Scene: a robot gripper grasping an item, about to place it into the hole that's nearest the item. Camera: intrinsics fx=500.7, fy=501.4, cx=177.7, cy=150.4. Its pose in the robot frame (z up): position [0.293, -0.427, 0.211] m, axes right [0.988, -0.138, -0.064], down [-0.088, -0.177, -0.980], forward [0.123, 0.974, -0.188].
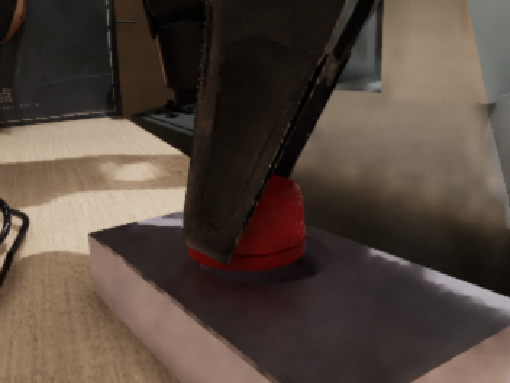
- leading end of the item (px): (245, 247)
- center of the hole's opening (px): (262, 253)
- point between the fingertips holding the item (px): (231, 227)
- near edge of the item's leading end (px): (245, 271)
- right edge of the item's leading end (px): (304, 246)
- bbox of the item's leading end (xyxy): [187, 227, 304, 271]
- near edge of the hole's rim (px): (264, 283)
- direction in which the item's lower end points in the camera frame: [0.07, 0.98, 0.19]
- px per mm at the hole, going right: 3.7
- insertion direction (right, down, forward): [0.06, 0.98, 0.19]
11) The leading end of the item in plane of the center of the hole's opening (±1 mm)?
no
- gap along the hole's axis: 4 mm
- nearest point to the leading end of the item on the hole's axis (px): (262, 241)
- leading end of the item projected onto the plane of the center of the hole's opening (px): (245, 259)
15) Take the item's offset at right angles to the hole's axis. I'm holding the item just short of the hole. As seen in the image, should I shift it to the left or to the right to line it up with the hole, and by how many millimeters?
To the right, 5 mm
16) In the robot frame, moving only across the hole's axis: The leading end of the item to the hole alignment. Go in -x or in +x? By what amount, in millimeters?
+x, 5 mm
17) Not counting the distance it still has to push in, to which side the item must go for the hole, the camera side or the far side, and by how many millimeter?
To the far side, 4 mm.
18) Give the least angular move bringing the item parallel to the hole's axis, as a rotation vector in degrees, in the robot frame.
[0, 0, 0]
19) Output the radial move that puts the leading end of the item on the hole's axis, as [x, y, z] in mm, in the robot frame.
[5.4, 2.7, 0.0]
